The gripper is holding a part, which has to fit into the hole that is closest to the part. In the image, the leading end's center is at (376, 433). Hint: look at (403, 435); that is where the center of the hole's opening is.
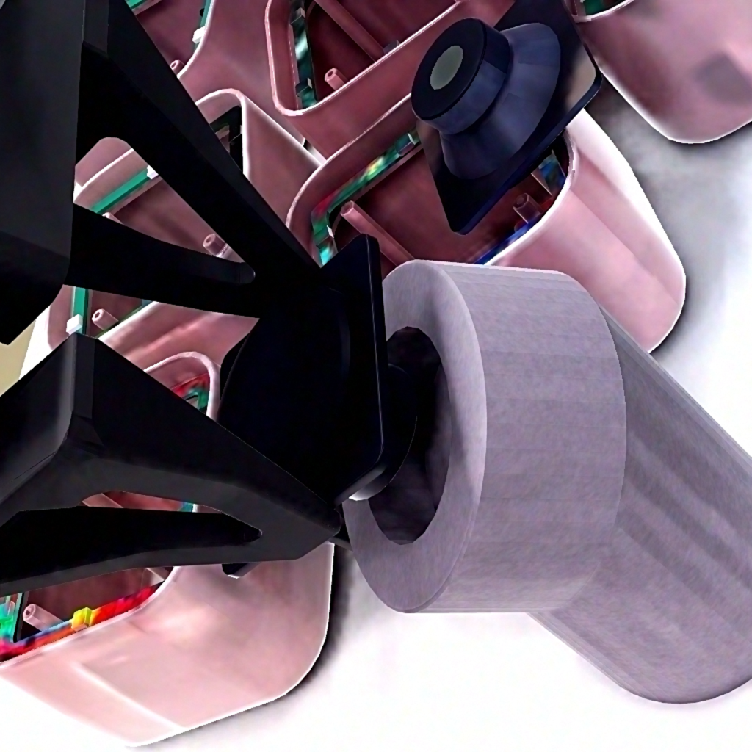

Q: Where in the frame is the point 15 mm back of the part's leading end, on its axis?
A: (315, 411)
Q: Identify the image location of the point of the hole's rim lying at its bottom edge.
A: (399, 545)
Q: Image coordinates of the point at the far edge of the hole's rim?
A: (361, 433)
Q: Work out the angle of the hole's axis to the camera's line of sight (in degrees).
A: 65.7°
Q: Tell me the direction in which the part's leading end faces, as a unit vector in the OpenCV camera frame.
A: [0.80, 0.30, 0.52]
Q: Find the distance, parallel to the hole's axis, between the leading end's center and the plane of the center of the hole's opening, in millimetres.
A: 6 mm
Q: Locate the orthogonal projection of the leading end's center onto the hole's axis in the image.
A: (377, 434)
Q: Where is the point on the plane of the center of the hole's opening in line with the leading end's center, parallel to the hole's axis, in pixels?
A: (403, 434)
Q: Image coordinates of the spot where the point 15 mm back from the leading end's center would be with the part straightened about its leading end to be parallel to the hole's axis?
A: (306, 430)
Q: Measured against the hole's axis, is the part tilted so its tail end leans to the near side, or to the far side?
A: Near side
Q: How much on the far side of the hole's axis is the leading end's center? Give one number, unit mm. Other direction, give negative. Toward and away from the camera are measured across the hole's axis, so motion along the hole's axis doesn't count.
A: 0
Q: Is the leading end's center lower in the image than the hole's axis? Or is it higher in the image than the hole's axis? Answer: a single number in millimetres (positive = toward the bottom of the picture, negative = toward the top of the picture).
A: 0
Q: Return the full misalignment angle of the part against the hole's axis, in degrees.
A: 17.5°
